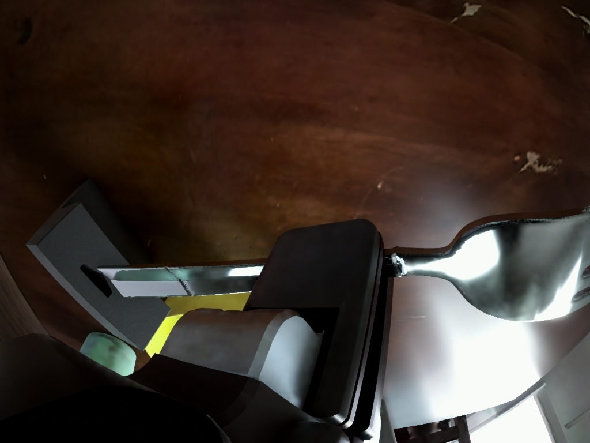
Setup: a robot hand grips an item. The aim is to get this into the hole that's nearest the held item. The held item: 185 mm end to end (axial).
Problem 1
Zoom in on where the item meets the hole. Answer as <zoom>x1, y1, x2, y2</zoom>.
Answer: <zoom>40, 150, 230, 340</zoom>
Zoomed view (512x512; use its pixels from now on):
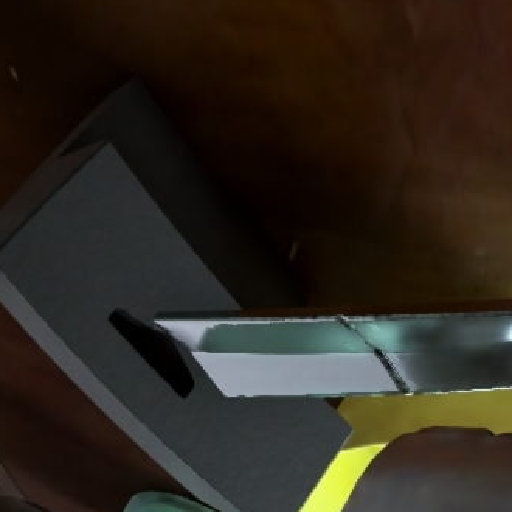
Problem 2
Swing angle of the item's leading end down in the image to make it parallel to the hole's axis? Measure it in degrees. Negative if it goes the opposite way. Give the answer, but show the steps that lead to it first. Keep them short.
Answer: Leading end at [191, 352]
50 mm back along its center line: [379, 349]
If it were straight, that would be at [371, 393]
The difference has a component of 44.4 px up in the image
At about 8.95 px/mm, that's 44.4 / 8.95 = 5.0 mm
Its back end leans asin(5.0 / 50) = 6° that way, so its leading end points down in the image
=> -6
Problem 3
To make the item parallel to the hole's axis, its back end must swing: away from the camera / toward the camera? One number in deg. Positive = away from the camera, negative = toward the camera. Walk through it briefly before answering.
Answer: If it were straight, the item would be seen about 24° from end-on
It's seen about 25° from end-on
Its back end leans 25 - 24 = 1° away from the camera, so its leading end points toward the camera
=> -1
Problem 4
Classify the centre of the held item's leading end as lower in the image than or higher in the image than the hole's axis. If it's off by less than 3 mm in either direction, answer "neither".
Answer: neither
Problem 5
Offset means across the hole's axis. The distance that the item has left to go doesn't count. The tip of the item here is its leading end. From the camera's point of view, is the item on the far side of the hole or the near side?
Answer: The near side
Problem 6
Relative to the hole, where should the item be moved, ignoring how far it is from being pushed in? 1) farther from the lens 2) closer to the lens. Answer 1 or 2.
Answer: 1
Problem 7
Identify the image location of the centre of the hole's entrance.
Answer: [157, 347]
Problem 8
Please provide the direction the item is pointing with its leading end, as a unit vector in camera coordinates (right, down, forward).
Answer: [-0.86, 0.15, 0.48]
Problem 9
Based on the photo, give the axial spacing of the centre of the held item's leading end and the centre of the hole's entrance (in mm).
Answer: 23.9
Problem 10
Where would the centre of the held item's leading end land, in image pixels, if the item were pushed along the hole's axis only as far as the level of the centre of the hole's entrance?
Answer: [142, 339]
